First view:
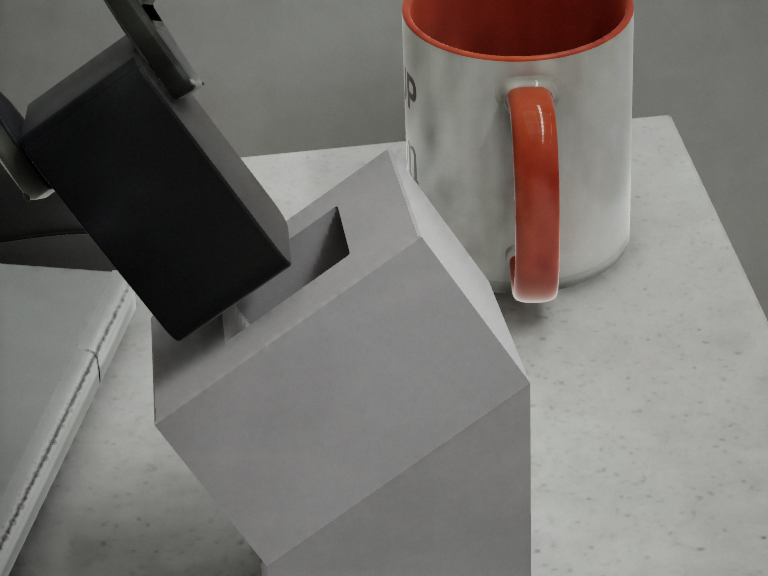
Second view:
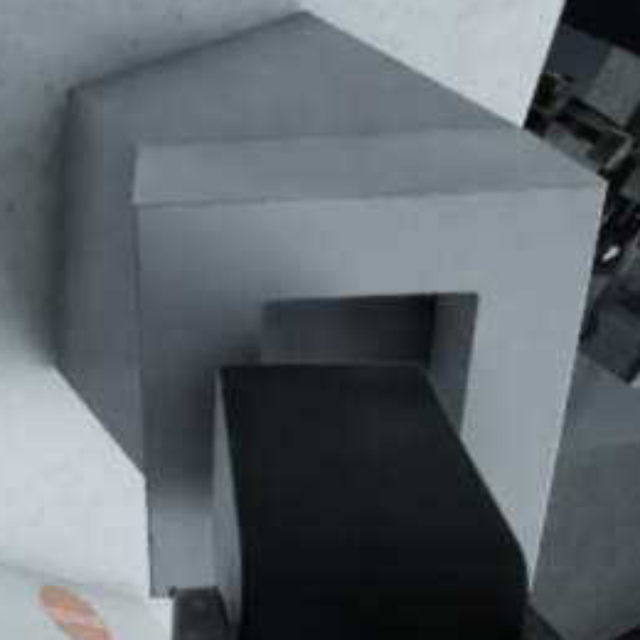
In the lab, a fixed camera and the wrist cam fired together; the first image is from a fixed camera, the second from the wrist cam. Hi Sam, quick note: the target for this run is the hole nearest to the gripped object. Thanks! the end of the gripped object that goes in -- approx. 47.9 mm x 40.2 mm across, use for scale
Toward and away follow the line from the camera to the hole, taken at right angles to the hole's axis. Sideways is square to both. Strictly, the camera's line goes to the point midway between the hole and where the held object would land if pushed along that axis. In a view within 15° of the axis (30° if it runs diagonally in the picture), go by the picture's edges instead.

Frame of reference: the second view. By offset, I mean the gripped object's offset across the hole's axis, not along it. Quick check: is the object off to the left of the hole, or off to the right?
It's off to the left.

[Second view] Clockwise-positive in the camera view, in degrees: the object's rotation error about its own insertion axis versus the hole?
2°

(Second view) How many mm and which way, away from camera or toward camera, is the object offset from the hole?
2 mm away from the camera.

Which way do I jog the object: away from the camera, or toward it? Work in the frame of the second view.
toward

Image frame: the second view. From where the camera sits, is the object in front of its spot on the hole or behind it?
behind
